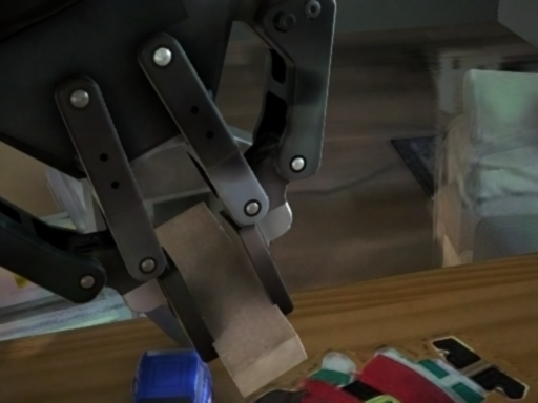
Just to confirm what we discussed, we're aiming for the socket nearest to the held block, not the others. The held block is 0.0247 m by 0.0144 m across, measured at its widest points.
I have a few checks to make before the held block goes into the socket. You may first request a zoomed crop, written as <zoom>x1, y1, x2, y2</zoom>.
<zoom>90, 90, 350, 350</zoom>
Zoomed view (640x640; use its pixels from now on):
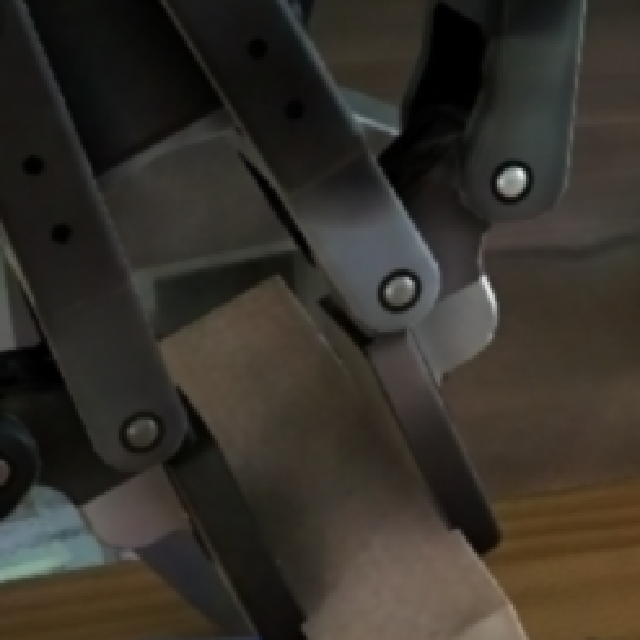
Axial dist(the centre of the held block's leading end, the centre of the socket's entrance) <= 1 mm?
no
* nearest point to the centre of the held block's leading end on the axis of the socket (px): x=257, y=331
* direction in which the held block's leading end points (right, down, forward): [-0.46, -0.57, 0.68]
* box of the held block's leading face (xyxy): [136, 271, 305, 409]
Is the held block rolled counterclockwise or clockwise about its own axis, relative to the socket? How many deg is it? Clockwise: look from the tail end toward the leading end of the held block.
counterclockwise, 20.7 degrees
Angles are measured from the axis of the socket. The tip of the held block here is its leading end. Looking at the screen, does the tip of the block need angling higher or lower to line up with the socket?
Lower
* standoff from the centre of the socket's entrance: 9 mm
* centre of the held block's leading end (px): x=223, y=341
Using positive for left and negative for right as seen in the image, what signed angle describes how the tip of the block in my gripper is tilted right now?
5.4°
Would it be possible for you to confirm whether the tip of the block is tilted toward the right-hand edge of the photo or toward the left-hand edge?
It is tilted toward the left-hand edge.
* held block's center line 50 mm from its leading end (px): x=360, y=555
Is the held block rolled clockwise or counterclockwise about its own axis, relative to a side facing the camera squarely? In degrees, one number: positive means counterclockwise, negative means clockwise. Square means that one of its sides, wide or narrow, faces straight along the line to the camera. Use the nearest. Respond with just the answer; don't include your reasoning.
-3.5
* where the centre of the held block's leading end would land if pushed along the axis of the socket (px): x=207, y=319
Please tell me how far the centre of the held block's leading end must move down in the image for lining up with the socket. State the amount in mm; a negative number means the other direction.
-1
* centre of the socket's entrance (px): x=240, y=309
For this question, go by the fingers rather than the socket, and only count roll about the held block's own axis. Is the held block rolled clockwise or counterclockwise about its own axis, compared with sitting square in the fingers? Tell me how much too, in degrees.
counterclockwise, 1.7 degrees
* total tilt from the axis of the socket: 14.7 degrees
